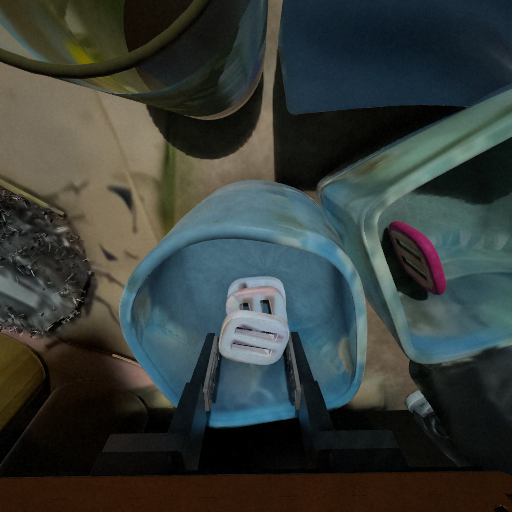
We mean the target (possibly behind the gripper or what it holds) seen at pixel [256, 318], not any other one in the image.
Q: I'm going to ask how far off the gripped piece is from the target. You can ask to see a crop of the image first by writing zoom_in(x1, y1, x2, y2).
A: zoom_in(170, 240, 310, 380)
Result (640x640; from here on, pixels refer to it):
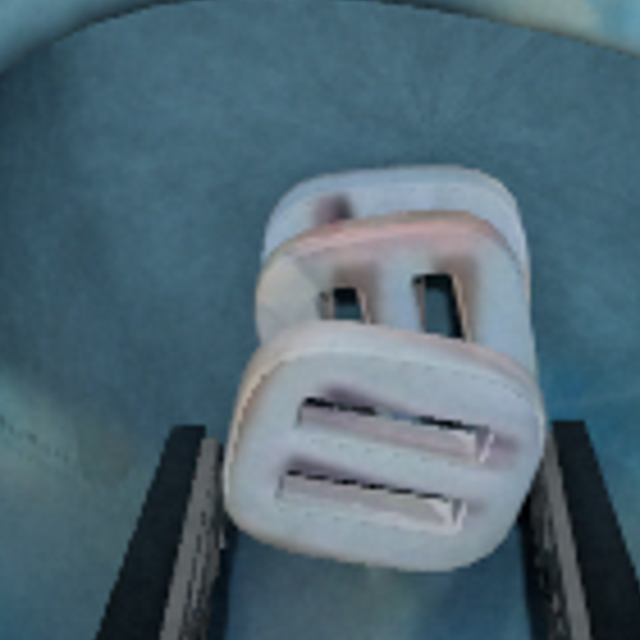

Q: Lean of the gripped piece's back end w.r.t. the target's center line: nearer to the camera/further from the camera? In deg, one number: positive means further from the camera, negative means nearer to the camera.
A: 5

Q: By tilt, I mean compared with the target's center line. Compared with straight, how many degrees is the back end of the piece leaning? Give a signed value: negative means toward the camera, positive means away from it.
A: +5°

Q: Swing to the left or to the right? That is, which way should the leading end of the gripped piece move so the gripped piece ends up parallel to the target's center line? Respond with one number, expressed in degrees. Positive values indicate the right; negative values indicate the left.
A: 0

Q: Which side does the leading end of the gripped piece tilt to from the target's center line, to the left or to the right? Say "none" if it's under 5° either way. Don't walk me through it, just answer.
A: none

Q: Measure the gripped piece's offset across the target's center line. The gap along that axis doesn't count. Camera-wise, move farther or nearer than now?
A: Nearer

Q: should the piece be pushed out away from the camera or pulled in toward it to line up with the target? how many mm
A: pulled in toward the camera, 2.8 mm

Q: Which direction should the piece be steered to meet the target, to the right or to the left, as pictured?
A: It should be steered to the right.

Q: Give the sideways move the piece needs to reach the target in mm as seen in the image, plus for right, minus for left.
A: +1.9 mm
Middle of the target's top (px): (396, 356)
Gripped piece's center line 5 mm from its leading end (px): (381, 463)
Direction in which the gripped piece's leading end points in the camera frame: [0.00, -0.49, 0.87]
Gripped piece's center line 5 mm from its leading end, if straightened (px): (380, 461)
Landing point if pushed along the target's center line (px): (383, 372)
